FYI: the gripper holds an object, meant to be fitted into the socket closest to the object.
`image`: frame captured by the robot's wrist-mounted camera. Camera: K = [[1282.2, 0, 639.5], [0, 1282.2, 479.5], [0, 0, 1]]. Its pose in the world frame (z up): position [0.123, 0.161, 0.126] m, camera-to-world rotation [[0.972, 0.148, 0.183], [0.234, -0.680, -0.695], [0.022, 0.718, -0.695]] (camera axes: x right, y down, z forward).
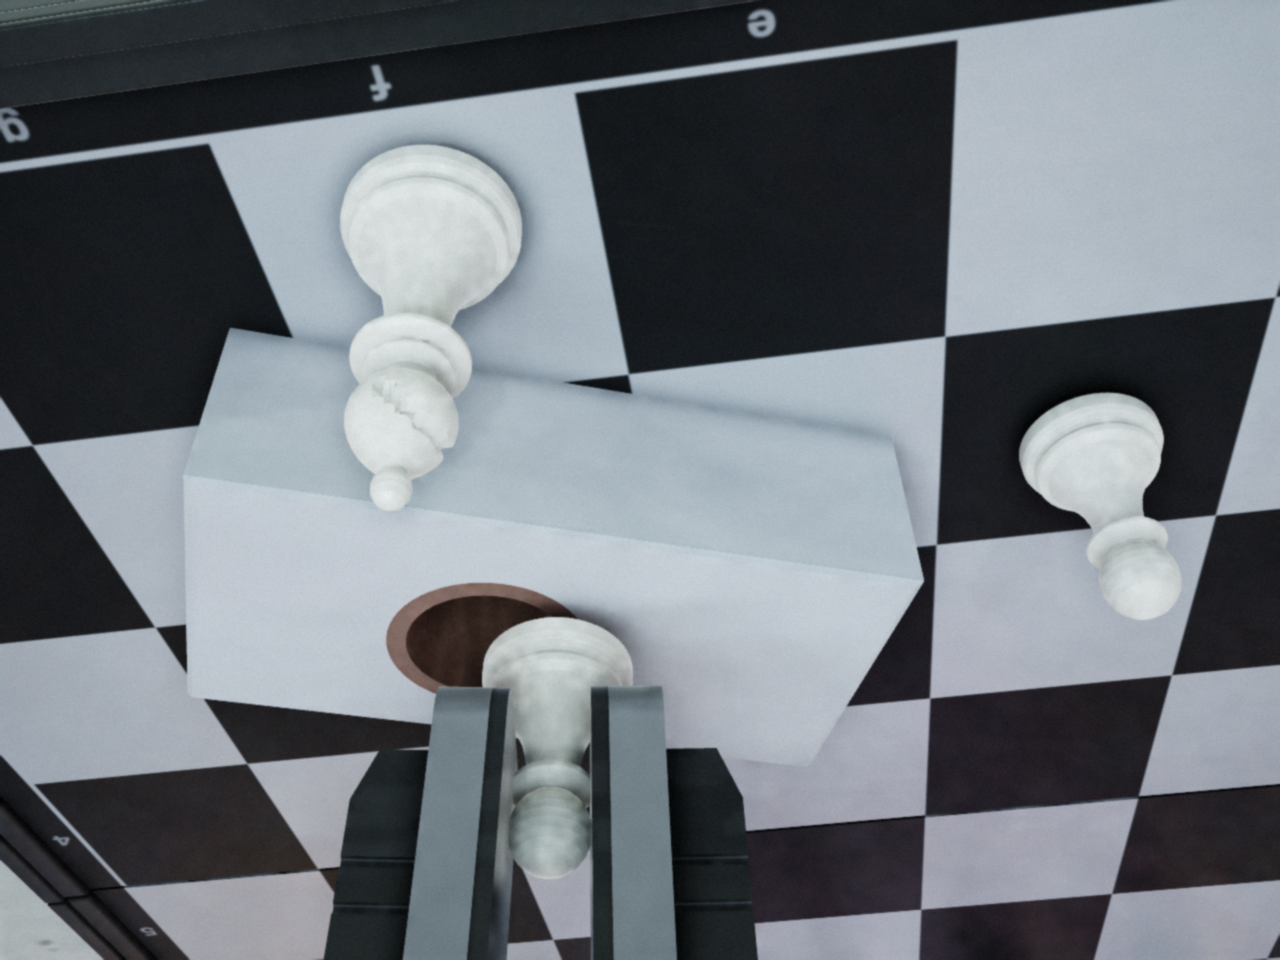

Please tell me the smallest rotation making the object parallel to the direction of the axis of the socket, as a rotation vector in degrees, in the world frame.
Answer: [6, 2, 0]
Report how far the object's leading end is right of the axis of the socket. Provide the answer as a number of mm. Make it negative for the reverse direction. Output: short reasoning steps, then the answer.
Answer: Leading end at [558, 665], socket at [488, 646]
Gap along the axis ≈ 3.6 mm
Pushed straight in, it lands at [559, 638]
Its miss has a component of 70.5 px right
Scale that way ≈ 9.04 px/mm
Offset = 70.5 / 9.04 = 7.8 mm
So: 7.8
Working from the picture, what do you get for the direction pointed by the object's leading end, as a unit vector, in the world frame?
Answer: [0.04, -0.11, -0.99]
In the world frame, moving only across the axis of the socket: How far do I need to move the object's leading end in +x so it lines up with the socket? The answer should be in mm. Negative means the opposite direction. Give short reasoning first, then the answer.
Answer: Move right ≈ -7.8 mm, along [0.99, 0.14, 0.00]
Move away from the camera ≈ 2.1 mm, along [0.14, -0.99, 0.00]
x: -7.8 × 0.99 + 2.1 × 0.14 = -7.4 mm
So: -7.4
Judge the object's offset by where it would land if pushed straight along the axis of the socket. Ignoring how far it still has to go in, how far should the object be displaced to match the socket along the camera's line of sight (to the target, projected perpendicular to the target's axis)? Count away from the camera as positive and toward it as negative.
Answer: +2.1 mm
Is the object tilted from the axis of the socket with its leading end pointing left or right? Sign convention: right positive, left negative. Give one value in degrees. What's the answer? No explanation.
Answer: 1
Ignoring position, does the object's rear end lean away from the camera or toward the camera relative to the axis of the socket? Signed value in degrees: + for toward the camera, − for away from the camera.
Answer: 7
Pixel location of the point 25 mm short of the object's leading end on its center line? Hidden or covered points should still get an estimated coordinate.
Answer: [548, 863]
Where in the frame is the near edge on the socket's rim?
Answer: [489, 595]
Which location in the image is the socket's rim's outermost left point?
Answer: [405, 643]
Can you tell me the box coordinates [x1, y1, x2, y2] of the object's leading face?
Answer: [484, 612, 632, 713]
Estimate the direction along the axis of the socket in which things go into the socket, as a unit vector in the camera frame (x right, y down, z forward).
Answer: [-0.02, -0.72, 0.70]
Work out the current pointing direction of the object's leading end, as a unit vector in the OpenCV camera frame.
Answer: [-0.01, -0.63, 0.77]
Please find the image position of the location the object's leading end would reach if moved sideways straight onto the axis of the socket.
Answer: [486, 673]
